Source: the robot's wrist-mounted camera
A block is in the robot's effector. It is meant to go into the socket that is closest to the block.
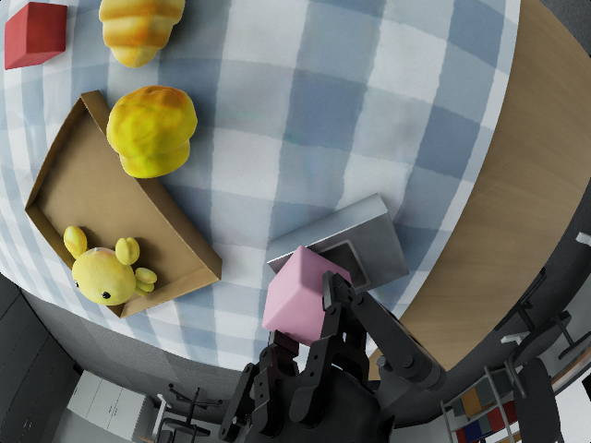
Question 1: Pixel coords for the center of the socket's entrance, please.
(330, 275)

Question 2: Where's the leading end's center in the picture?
(308, 278)

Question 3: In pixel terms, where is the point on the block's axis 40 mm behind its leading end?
(309, 313)

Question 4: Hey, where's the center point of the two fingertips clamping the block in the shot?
(309, 302)

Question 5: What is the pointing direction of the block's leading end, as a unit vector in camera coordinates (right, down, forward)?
[0.03, -0.42, 0.90]

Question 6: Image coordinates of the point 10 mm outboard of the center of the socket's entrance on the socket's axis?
(331, 283)

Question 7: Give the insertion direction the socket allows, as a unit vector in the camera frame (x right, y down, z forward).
[0.03, -0.51, 0.86]

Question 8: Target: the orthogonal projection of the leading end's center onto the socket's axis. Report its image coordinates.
(330, 278)

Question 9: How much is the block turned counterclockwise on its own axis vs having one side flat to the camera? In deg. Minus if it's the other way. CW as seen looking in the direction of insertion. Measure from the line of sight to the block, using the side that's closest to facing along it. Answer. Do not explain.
-36

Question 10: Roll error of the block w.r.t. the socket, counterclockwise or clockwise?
Counterclockwise

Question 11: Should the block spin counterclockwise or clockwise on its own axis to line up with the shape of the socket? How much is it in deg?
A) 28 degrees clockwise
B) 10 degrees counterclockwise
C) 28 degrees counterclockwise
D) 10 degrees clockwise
A

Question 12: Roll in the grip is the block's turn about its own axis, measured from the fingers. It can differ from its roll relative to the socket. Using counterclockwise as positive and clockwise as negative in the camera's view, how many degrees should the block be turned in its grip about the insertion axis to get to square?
-10°

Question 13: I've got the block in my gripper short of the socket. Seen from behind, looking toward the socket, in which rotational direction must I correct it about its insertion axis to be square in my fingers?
Clockwise

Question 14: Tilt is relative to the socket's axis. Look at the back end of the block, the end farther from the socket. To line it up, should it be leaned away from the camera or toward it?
Away

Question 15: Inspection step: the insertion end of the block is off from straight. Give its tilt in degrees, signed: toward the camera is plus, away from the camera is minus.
-6°
